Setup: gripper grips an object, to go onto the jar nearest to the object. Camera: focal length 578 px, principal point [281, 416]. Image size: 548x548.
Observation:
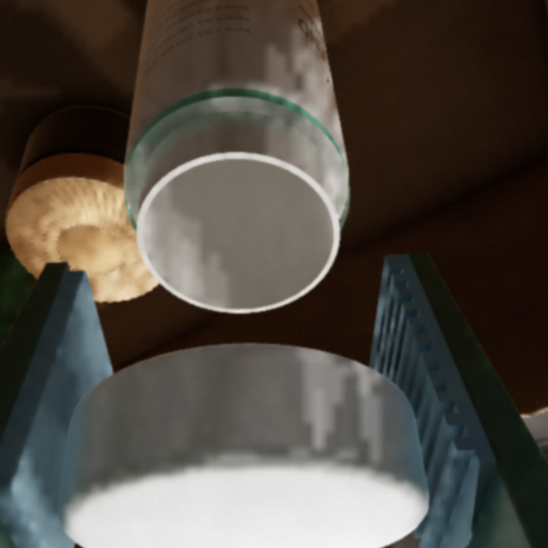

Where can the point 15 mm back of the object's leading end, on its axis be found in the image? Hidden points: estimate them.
[248, 529]

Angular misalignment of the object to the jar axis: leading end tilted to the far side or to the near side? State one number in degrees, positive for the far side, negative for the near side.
-5

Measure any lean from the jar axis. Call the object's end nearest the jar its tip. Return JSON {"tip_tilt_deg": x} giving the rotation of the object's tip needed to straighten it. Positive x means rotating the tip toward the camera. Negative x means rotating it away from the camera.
{"tip_tilt_deg": -5}

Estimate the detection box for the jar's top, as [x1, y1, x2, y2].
[135, 152, 340, 312]

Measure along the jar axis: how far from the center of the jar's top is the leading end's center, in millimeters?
52.0 mm

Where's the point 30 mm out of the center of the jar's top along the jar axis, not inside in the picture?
[242, 355]

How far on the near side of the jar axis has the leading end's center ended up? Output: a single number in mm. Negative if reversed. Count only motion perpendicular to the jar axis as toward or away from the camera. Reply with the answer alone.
9.0

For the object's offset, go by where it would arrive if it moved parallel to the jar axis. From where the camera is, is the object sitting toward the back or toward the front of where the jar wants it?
front

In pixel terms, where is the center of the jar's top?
[239, 244]

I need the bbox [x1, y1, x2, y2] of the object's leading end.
[71, 337, 412, 490]

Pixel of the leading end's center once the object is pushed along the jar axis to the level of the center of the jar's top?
[239, 209]

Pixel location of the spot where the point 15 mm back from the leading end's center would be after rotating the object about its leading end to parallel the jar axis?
[248, 526]

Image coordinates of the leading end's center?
[245, 433]

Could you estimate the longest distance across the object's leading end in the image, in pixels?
341 px

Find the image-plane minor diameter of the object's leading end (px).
153 px
